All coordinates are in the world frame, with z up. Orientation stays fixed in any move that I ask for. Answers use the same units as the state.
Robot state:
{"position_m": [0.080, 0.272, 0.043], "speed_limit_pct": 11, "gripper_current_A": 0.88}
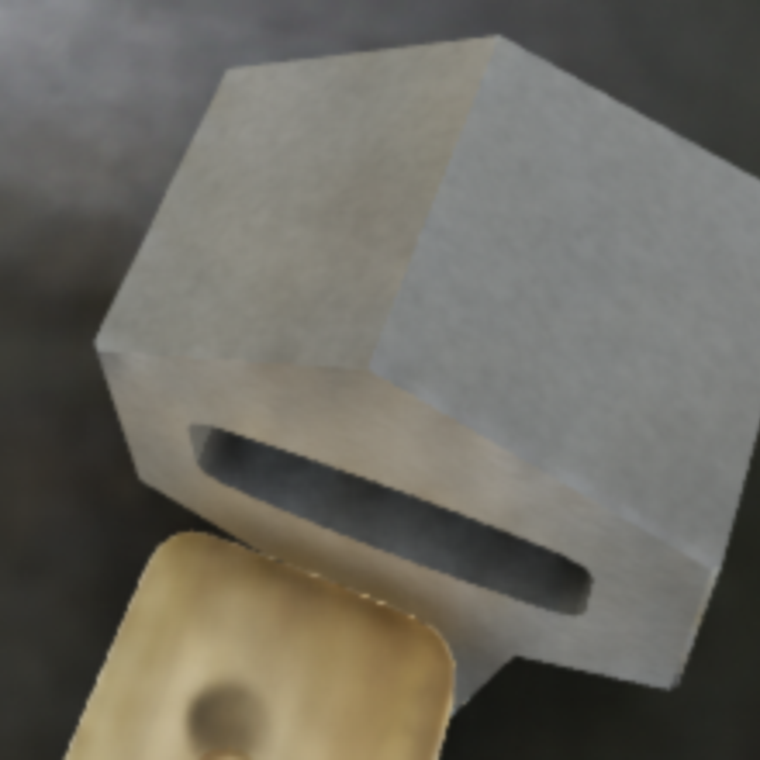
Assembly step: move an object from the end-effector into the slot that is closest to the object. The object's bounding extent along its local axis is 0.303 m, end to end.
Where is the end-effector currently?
[0.080, 0.272, 0.043]
